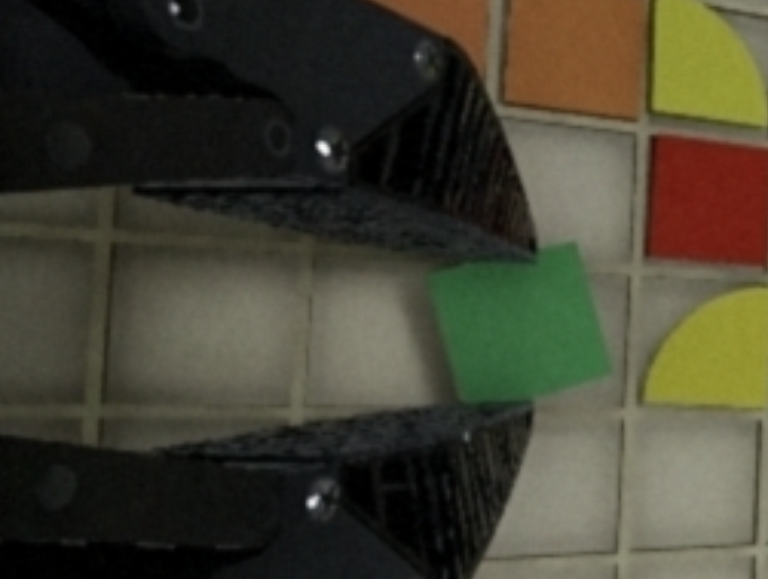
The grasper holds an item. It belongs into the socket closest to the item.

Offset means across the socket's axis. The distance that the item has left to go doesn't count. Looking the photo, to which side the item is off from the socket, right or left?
Left

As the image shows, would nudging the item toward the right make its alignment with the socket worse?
No

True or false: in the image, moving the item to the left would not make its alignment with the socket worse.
False

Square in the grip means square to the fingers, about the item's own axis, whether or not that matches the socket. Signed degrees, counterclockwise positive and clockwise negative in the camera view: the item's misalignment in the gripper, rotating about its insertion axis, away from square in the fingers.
16°

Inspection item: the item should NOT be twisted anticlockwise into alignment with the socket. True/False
True

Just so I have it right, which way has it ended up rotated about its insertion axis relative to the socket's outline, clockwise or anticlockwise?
Anticlockwise

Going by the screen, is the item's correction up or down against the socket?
The correction is down on the screen.

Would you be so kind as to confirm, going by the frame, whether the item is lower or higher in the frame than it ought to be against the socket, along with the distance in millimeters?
Higher, 2.5 mm

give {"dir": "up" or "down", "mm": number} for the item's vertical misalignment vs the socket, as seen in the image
{"dir": "up", "mm": 2.5}
